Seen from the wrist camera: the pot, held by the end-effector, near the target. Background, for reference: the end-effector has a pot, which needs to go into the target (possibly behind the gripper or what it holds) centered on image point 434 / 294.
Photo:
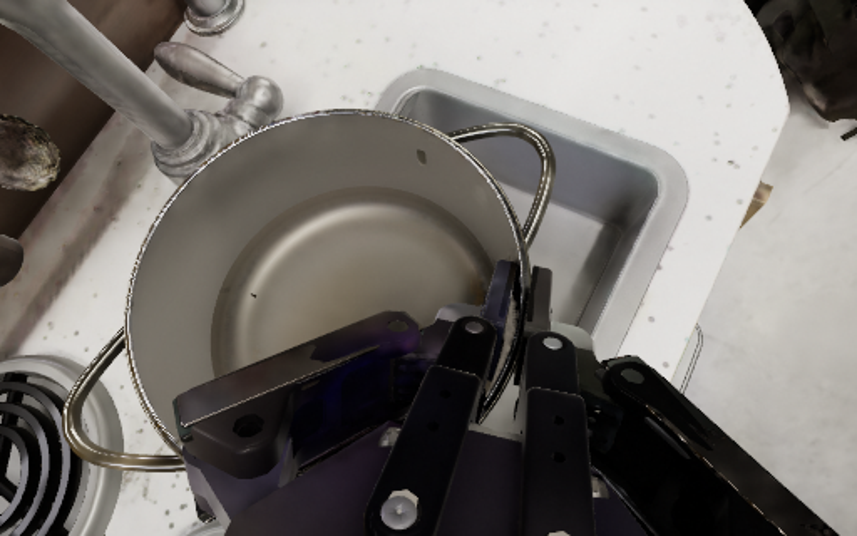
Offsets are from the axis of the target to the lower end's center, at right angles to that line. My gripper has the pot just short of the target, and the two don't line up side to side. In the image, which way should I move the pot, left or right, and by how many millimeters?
Right, 22 mm
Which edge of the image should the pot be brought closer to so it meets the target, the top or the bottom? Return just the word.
top
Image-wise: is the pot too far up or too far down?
Too far down
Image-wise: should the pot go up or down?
Up
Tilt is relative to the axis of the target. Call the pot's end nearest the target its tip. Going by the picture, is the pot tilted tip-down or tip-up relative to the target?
tip-down
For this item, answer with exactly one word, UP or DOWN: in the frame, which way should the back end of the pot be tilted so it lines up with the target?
DOWN
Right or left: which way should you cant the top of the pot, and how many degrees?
Left, 4 degrees
